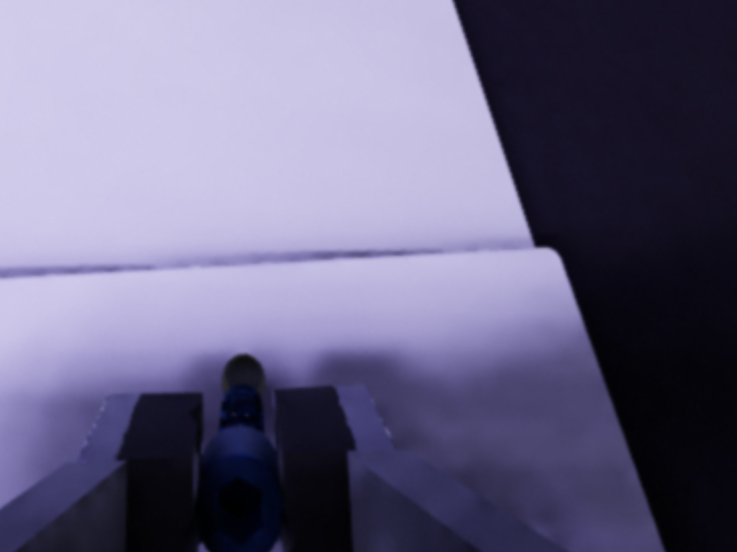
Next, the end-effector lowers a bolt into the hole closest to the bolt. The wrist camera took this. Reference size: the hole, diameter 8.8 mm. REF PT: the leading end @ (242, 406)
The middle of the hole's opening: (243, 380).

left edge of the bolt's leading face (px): (221, 406)
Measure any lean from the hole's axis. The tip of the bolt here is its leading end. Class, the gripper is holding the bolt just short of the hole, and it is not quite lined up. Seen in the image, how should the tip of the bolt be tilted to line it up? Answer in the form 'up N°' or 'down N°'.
down 14°
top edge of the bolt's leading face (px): (242, 382)
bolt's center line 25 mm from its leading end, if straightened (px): (240, 441)
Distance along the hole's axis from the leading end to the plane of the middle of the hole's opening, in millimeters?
Unclear when looking along the axis: roughly 0 to 8 mm. A side view would help.
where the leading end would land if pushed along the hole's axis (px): (242, 400)
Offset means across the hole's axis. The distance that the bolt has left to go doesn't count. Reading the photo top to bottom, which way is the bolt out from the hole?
Toward the bottom
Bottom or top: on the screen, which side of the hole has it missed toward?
bottom
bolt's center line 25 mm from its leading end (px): (239, 494)
